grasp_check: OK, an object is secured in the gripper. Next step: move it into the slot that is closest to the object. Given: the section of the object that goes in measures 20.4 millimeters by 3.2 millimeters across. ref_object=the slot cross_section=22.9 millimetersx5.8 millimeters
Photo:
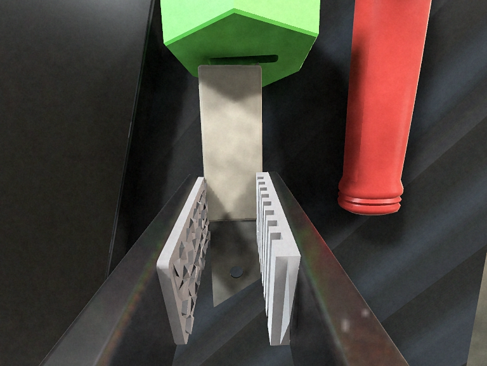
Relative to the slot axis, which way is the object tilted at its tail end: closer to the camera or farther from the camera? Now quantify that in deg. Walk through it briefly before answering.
If it were straight, the object would be seen about 69° from end-on
It's seen about 68° from end-on
Its tail end leans 69 - 68 = 1° closer to the camera, so its leading end points farther from the camera
Answer: 1° closer
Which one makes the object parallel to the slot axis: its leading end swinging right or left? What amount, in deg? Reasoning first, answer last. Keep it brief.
Leading end at (231, 61)
50 mm back along its center line: (232, 216)
If it were straight, that would be at (235, 216)
The difference has a component of 3.1 px left
At about 2.85 px/mm, that's 3.1 / 2.85 = 1.1 mm
Its tail end leans asin(1.1 / 50) = 1° that way, so its leading end points right
Answer: 1° left
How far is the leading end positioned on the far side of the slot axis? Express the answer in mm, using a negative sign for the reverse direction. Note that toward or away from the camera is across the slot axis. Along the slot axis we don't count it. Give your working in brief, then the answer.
Leading end at (231, 61), slot at (242, 60)
Gap along the axis ≈ 1.6 mm
Pushed straight in, it lands at (230, 55)
Its miss has a component of 4.5 px closer to the camera
Scale that way ≈ 1.4 px/mm
Offset = 4.5 / 1.4 = 3.2 mm
Answer: -3.2
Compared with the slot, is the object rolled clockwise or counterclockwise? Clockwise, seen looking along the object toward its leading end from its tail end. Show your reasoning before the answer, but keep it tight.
Across its leading end, its midline runs from (200, 60) to (260, 62)
Matched to the slot, that would run from (201, 62) to (261, 60)
So it's rolled about 8° clockwise
Answer: Clockwise
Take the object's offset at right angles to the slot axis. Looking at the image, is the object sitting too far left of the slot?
Yes
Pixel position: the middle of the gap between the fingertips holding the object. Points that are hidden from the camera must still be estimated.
(234, 204)
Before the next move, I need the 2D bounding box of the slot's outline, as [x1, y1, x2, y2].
[205, 54, 279, 65]
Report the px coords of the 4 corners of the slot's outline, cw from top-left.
(205, 58), (279, 54), (277, 62), (209, 65)
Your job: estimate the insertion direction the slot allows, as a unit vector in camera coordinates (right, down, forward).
[-0.02, -0.98, -0.17]
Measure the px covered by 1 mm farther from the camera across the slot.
1.3
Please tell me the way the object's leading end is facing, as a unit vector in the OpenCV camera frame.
[0.00, -0.99, -0.17]
